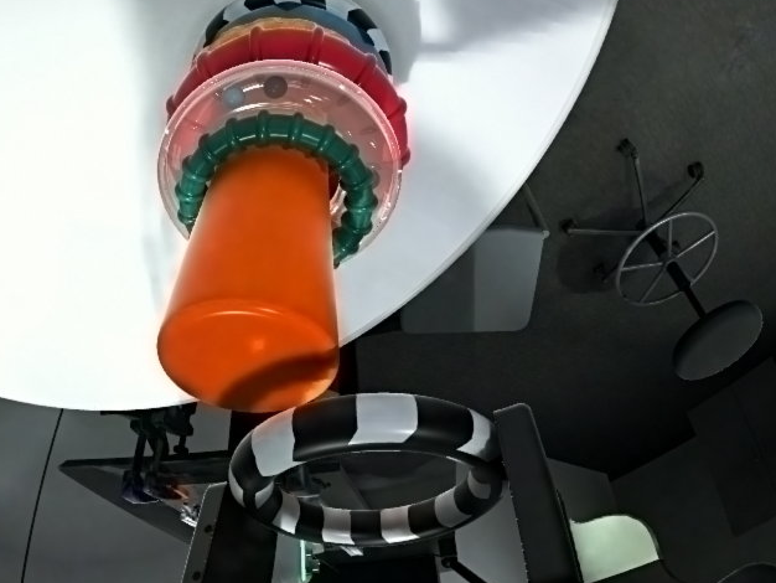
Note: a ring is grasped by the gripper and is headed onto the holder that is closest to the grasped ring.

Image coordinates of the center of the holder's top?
[246, 372]
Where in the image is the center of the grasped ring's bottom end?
[369, 466]
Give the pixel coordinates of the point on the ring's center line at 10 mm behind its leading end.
[372, 507]
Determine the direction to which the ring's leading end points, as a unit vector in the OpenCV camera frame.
[-0.04, -0.69, 0.72]
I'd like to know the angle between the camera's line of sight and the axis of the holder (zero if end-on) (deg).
56
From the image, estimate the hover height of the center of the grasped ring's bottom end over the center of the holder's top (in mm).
16.6
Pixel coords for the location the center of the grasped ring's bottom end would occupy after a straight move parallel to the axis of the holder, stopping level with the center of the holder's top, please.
[364, 401]
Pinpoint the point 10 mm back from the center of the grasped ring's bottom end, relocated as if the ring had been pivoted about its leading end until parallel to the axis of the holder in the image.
[373, 509]
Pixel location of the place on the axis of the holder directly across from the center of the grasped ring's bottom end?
[239, 442]
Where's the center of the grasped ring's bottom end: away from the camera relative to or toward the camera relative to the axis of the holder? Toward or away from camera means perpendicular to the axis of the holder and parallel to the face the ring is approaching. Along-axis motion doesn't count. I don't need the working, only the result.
away
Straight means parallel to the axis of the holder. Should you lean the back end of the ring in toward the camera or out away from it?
away
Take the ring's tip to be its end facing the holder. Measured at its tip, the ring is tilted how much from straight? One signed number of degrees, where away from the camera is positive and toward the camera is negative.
+5°
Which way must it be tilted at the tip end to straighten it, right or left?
left
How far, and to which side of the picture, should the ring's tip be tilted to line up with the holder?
2° to the left
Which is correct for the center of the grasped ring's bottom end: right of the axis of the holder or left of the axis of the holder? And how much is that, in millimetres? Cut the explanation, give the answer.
26.7 mm right
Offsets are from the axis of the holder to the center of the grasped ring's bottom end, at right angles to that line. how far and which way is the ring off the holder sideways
26.7 mm right
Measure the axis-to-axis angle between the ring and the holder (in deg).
5
